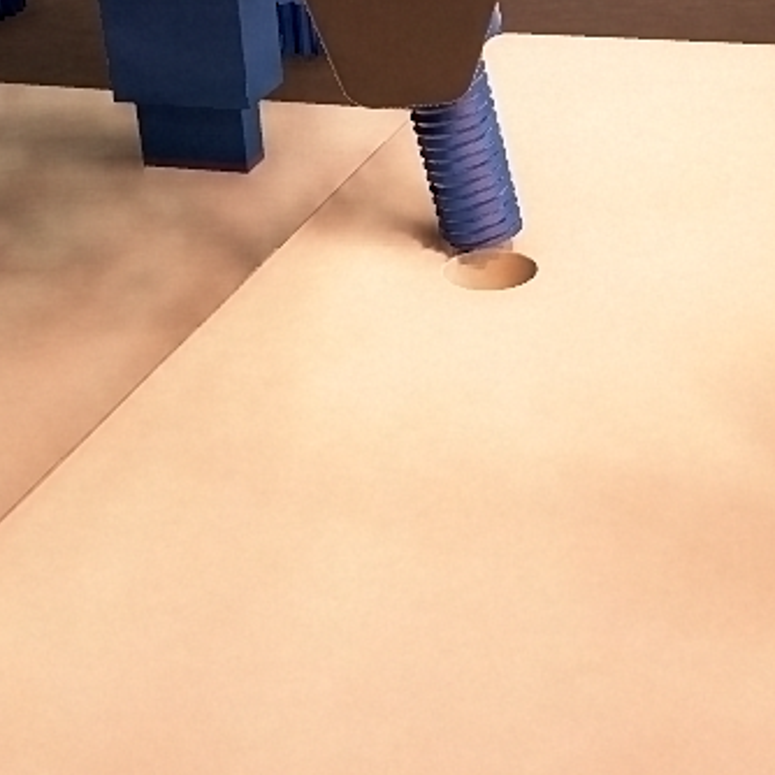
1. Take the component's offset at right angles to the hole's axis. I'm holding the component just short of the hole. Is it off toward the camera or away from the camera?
It's off away from the camera.

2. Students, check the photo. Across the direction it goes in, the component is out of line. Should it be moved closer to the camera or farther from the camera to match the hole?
Closer

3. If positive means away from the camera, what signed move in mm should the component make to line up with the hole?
-5.0 mm

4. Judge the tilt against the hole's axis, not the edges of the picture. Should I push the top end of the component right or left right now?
Right

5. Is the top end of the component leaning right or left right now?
Left

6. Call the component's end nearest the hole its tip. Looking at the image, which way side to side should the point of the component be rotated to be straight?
Left
